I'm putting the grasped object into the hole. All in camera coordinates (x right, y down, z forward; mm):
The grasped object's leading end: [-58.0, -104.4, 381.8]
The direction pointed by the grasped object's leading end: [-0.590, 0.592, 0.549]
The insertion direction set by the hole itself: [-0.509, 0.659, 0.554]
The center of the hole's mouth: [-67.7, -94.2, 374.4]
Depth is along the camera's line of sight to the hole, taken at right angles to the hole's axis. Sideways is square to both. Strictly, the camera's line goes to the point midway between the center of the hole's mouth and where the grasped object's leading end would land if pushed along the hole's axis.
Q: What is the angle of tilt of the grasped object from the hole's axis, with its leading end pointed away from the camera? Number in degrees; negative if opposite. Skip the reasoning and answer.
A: 2

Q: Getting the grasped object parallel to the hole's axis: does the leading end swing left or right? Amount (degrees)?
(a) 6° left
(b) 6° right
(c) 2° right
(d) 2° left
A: b

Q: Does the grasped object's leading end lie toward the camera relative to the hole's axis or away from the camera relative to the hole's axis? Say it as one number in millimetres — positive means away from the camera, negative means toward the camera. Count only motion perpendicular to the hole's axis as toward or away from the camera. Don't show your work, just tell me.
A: 12.8

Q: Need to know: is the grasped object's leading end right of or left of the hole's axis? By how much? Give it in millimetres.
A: right, 5.8 mm
